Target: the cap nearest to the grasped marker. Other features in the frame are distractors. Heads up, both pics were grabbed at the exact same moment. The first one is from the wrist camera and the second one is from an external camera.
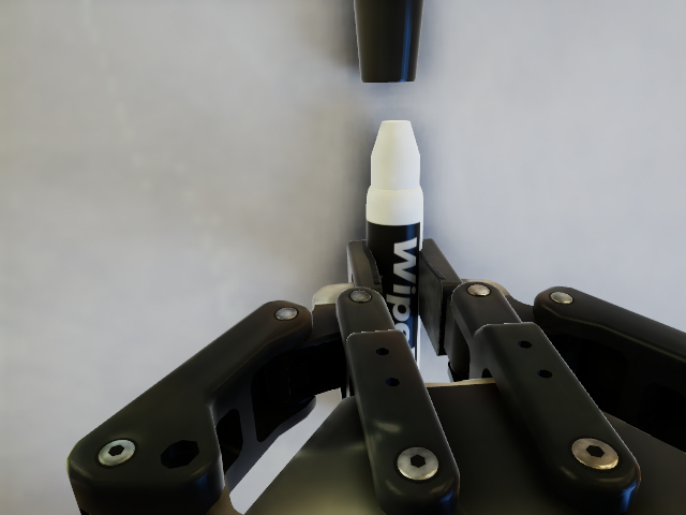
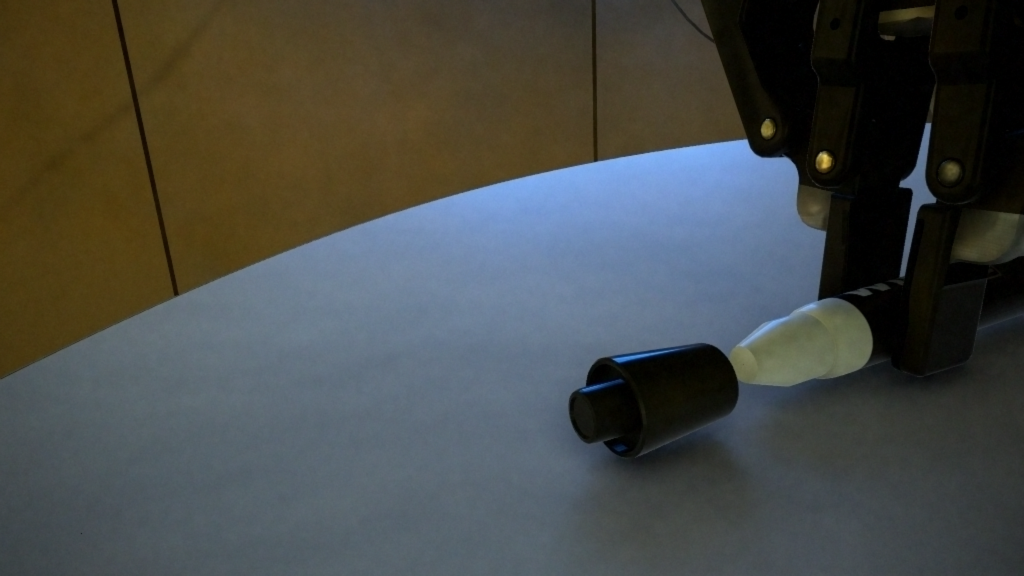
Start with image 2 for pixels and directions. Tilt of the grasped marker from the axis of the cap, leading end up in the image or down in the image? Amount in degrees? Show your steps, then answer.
Leading end at (743, 364)
50 mm back along its center line: (900, 315)
If it were straight, that would be at (898, 320)
The difference has a component of 4.1 px up in the image
At about 4.27 px/mm, that's 4.1 / 4.27 = 1.0 mm
Its tail end leans asin(1.0 / 50) = 1° that way, so its leading end points down in the image
Answer: down, 1°

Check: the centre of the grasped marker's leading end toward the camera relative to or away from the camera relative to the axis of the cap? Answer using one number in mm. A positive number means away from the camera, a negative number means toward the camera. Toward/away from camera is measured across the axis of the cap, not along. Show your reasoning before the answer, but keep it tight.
Image 2: leading end at (743, 364), cap at (710, 380)
Image 1: leading end at (395, 121), cap at (388, 80)
Let g be the gap along the axis, d the offset away from image 2's camera, and s the offset downward in image 2
s ≈ -1.2 mm
In image 2 it looks 7.4 mm out along the axis: 0.78 g - 0.63 d = 7.4
In image 1 it looks 11.2 mm out along the axis: 1.0 g - 0.02 d - 0.02 s = 11.2
Solving: g = 11.2 mm, d = 2.1 mm
Answer: 2.1

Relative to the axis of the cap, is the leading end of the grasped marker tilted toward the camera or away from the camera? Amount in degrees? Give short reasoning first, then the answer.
Leading end at (743, 364)
50 mm back along its center line: (900, 315)
If it were straight, that would be at (898, 320)
The difference has a component of 3.8 px toward the camera
At about 3.78 px/mm, that's 3.8 / 3.78 = 1.0 mm
Its tail end leans asin(1.0 / 50) = 1° that way, so its leading end points away from the camera
Answer: away, 1°

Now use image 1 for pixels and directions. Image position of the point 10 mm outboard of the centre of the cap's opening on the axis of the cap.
(387, 117)

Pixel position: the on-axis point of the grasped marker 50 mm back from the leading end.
(393, 283)

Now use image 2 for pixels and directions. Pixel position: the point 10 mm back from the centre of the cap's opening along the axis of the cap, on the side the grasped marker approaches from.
(747, 369)

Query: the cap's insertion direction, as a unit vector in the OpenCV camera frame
[-0.89, 0.16, -0.42]

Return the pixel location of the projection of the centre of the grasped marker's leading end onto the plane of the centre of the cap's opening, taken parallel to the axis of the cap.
(701, 376)

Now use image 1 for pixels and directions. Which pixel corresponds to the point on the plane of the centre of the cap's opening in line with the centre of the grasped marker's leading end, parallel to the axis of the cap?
(396, 80)

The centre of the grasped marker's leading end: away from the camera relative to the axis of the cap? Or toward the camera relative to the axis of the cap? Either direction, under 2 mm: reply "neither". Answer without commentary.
neither
